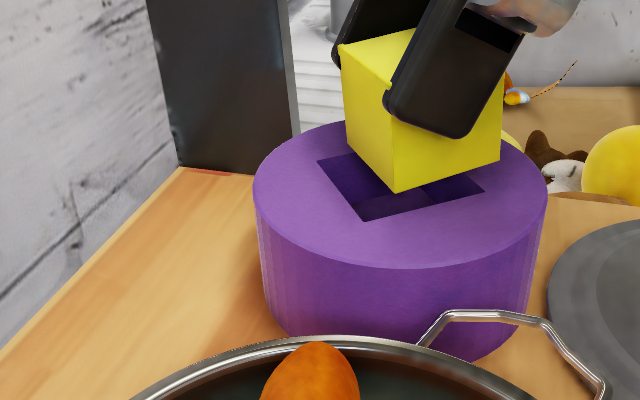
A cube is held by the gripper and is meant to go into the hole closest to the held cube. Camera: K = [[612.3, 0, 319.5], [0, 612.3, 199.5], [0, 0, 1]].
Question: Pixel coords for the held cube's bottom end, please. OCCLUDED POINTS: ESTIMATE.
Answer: (419, 151)
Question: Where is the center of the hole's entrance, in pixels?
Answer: (396, 175)
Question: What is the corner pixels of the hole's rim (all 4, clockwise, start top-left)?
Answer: (315, 160), (422, 137), (486, 191), (363, 222)
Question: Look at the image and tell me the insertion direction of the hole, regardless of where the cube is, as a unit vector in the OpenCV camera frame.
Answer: [0.04, 0.84, 0.54]
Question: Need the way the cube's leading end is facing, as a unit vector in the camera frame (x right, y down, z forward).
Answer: [0.12, 0.81, 0.57]
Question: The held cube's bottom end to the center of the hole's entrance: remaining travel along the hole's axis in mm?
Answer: 6.0 mm
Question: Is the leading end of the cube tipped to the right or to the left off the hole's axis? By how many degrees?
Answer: Right, 4°
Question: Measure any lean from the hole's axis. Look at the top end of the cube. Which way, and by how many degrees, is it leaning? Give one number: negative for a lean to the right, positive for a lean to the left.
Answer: +4°
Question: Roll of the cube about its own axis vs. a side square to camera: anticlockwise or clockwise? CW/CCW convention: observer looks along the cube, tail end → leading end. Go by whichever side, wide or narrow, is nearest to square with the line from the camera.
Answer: Anticlockwise
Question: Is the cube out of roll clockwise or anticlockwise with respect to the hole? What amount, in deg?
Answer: Anticlockwise, 1°
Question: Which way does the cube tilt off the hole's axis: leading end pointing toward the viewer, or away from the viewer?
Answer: Away
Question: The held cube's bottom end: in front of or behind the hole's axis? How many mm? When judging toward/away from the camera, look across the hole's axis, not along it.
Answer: Behind, 2.8 mm
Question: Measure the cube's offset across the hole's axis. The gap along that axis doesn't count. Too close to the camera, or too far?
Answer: Too far.
